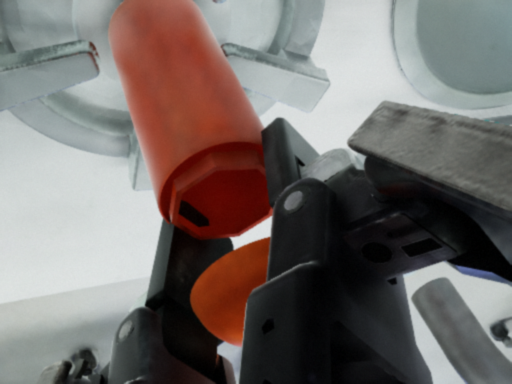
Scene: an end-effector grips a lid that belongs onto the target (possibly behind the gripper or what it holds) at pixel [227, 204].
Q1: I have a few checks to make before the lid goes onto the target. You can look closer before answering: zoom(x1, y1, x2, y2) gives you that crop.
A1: zoom(60, 84, 360, 384)
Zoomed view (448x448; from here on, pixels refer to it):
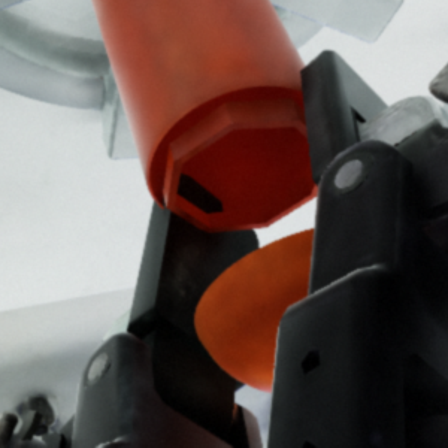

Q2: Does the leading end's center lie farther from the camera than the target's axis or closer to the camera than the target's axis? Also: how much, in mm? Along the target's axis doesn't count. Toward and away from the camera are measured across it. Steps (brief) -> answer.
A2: Leading end at (305, 292), target at (250, 179)
Gap along the axis ≈ 22.3 mm
Pushed straight on, it lands at (268, 184)
Its miss has a component of 10.1 px farther from the camera
Scale that way ≈ 3.6 px/mm
Offset = 10.1 / 3.6 = 2.8 mm
Answer: 2.8 mm farther

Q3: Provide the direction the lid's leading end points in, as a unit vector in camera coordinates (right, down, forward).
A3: [-0.28, -0.74, 0.61]

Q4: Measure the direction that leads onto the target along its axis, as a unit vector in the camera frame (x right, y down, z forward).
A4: [-0.27, -0.73, 0.63]

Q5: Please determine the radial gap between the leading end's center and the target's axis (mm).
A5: 3.9
